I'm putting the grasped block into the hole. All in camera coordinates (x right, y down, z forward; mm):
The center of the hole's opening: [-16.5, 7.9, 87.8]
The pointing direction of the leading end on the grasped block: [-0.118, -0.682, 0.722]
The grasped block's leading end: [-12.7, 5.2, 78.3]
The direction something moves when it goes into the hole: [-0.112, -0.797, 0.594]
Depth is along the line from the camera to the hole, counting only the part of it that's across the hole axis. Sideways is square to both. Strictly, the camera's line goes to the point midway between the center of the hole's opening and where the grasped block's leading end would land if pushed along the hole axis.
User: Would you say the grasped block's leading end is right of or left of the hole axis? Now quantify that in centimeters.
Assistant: Right, 0.2 cm

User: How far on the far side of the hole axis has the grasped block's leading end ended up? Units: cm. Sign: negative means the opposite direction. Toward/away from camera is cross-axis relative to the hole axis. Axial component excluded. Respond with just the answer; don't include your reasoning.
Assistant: -1.0

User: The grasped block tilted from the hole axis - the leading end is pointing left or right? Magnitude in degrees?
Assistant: Right, 1 deg

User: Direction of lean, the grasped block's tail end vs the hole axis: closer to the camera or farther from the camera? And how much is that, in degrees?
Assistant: Closer, 10 deg
